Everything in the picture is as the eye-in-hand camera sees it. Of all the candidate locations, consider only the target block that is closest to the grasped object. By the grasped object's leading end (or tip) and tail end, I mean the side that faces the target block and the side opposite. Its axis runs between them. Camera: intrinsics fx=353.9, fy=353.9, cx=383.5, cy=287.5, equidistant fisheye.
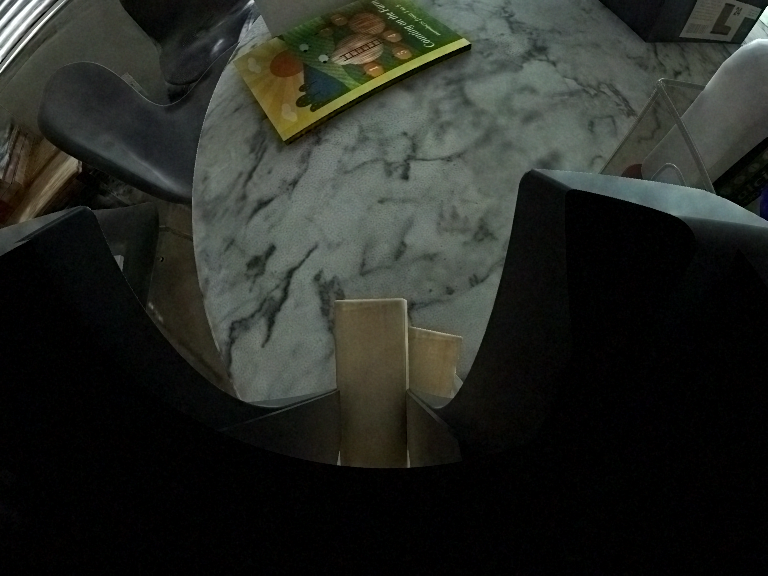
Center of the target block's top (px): [416, 416]
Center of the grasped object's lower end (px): [377, 398]
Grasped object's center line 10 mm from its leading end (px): [373, 405]
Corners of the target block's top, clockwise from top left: [407, 324], [464, 336], [423, 502], [368, 488]
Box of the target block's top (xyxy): [368, 324, 464, 502]
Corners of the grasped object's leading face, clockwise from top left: [343, 301], [407, 299], [410, 486], [350, 484]
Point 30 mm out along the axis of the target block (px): [411, 425]
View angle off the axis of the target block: 7.4°
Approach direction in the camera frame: [0.14, 0.24, 0.96]
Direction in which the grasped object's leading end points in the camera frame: [0.13, 0.07, 0.99]
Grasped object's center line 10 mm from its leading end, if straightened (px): [372, 400]
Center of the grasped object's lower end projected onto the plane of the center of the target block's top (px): [384, 396]

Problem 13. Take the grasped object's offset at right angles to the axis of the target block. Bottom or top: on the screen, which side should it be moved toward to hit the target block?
bottom

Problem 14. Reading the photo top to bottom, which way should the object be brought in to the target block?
Toward the bottom

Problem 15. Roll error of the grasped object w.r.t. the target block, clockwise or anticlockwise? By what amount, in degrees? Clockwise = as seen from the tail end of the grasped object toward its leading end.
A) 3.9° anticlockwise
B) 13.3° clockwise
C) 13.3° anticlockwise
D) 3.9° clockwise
C

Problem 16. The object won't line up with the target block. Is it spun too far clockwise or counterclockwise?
It's spun 13.3° too far counterclockwise.

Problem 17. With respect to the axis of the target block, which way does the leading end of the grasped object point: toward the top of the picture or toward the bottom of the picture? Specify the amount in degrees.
10.0° up

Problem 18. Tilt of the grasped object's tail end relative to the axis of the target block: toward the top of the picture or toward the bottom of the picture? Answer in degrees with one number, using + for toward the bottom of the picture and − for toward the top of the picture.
10.0
